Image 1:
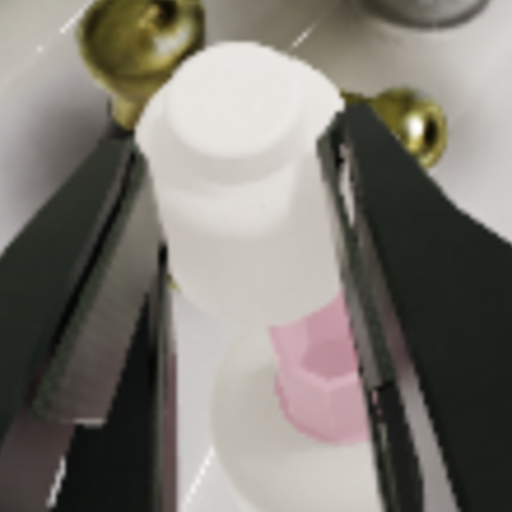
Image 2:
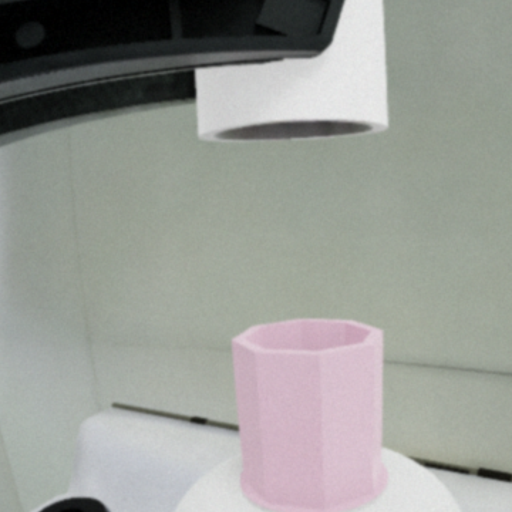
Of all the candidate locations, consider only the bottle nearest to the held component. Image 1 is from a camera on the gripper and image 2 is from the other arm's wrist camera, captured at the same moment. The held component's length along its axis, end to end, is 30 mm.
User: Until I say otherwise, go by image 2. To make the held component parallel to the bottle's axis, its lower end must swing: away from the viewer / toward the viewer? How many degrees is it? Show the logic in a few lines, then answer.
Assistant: Lower end at [293, 131]
10 mm back along its center line: [289, 57]
If it were straight, that would be at [290, 57]
The difference has a component of 0.3 px toward the viewer
At about 1.88 px/mm, that's 0.3 / 1.88 = 0.2 mm
Its top leans asin(0.2 / 10) = 1° that way, so its lower end points away from the viewer
=> Toward, 1°

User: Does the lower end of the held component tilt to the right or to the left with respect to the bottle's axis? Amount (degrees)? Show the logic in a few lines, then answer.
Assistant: Lower end at [293, 131]
10 mm back along its center line: [289, 57]
If it were straight, that would be at [290, 57]
The difference has a component of 0.8 px to the left
At about 8.03 px/mm, that's 0.8 / 8.03 = 0.1 mm
Its top leans asin(0.1 / 10) = 1° that way, so its lower end points to the right
=> Right, 1°

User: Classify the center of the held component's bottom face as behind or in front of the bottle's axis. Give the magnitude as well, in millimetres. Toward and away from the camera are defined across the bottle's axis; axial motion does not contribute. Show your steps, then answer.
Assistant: Image 2: lower end at [293, 131], bottle at [307, 333]
Image 1: lower end at [263, 236], bottle at [333, 328]
Let g be the gap along the axis, d the offset away from image 2's camera, and s the offset to the right in image 2
s ≈ -0.8 mm
In image 2 it looks 26.1 mm out along the axis: 0.97 g + 0.23 d = 26.1
In image 1 it looks -6.4 mm across the axis (right is positive): -0.94 d + 0.34 s = -6.4
Solving: g = 25.4 mm, d = 6.5 mm
=> Behind, 6.5 mm
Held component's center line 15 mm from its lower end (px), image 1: [249, 171]
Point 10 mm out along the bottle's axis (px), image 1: [328, 296]
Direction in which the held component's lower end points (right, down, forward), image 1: [0.13, 0.63, 0.77]
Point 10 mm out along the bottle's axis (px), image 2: [304, 252]
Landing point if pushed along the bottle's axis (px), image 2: [300, 322]
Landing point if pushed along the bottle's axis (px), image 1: [285, 326]

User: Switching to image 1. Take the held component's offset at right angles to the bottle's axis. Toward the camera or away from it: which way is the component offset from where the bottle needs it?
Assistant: Away
